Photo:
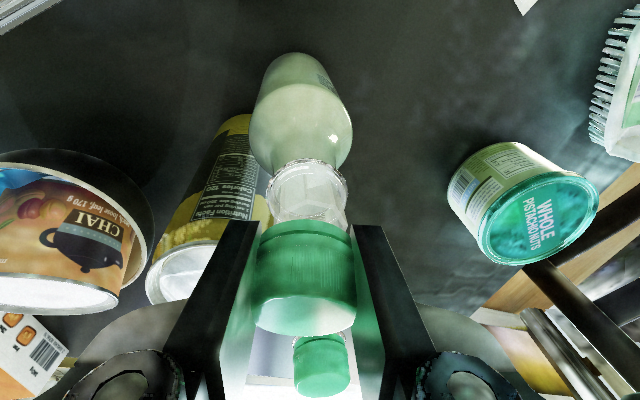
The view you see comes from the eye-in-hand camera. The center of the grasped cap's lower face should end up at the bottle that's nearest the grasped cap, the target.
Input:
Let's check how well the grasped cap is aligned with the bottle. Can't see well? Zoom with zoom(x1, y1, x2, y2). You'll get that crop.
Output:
zoom(160, 150, 380, 370)
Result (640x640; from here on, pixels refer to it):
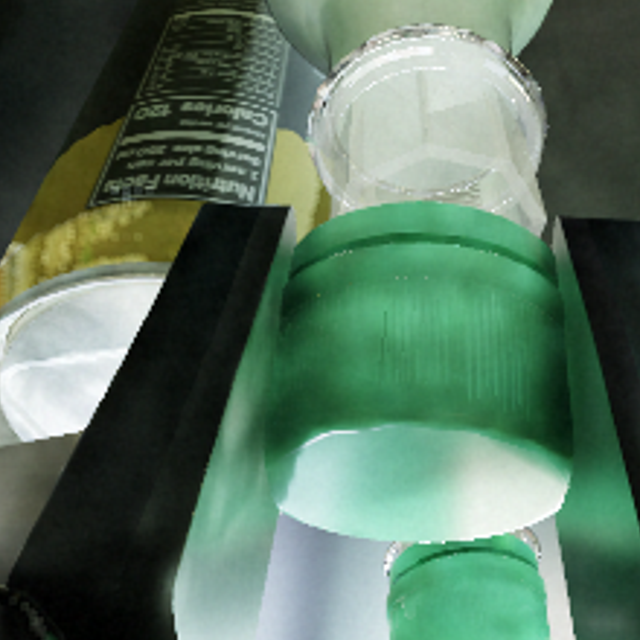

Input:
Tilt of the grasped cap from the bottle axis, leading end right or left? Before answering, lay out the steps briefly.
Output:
Leading end at (424, 287)
10 mm back along its center line: (420, 390)
If it were straight, that would be at (430, 374)
The difference has a component of 11.8 px left
At about 12.38 px/mm, that's 11.8 / 12.38 = 1.0 mm
Its back end leans asin(1.0 / 10) = 6° that way, so its leading end points right
So: right

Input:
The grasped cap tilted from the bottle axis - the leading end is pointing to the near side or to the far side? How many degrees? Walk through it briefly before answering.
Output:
If it were straight, the grasped cap would be seen about 44° from end-on
It's seen about 57° from end-on
Its back end leans 57 - 44 = 13° to the far side, so its leading end points to the near side
So: 13° to the near side

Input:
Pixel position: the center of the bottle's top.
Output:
(438, 233)

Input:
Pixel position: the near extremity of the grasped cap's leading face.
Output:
(411, 198)

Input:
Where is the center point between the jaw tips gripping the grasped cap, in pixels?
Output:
(423, 305)

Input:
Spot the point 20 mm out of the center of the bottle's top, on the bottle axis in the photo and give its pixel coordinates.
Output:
(454, 401)

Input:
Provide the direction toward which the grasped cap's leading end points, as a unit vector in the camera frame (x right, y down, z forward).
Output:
[0.00, -0.73, 0.68]

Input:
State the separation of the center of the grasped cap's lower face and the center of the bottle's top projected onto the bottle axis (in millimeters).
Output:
6.9

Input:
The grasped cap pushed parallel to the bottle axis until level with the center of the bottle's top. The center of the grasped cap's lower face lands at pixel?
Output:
(420, 237)
